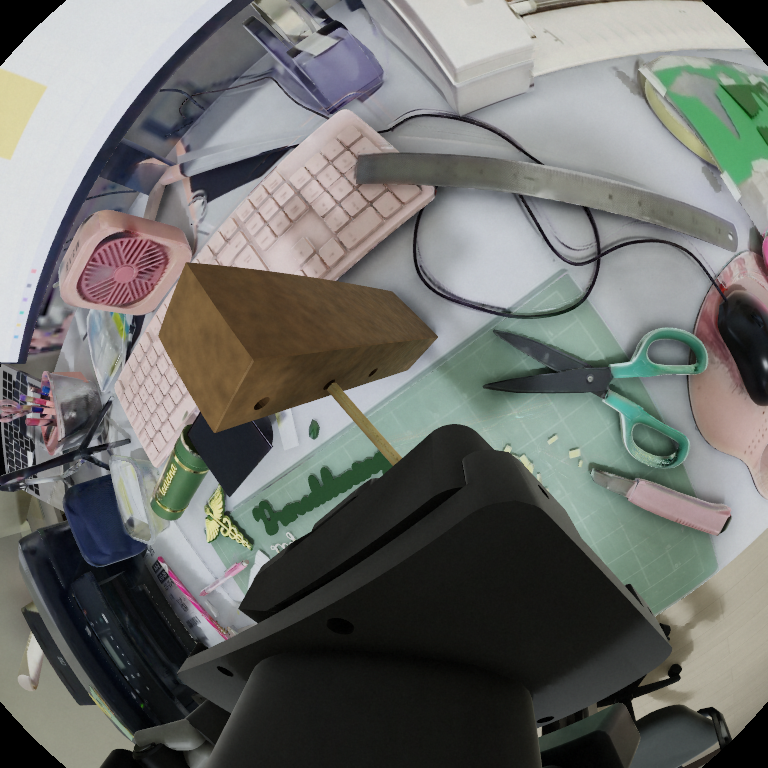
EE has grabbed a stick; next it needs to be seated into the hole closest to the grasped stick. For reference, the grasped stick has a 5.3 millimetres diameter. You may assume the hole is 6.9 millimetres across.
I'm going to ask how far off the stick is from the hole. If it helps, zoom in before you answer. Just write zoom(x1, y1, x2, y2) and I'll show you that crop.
zoom(290, 350, 390, 450)
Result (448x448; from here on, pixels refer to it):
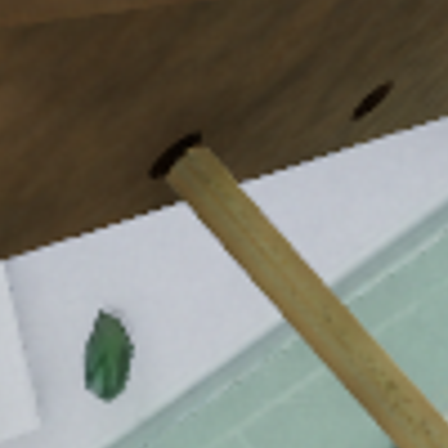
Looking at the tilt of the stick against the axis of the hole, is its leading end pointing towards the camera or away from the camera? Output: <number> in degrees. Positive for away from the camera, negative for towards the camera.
-2
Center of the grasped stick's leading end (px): [183, 160]
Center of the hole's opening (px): [175, 155]
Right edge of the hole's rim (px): [201, 132]
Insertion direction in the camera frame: [-0.66, -0.72, 0.20]
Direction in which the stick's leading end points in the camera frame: [-0.66, -0.73, 0.18]
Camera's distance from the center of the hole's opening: 15.7 cm
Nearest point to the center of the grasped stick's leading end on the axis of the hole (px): [181, 161]
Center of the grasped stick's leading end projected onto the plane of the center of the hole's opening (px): [177, 153]
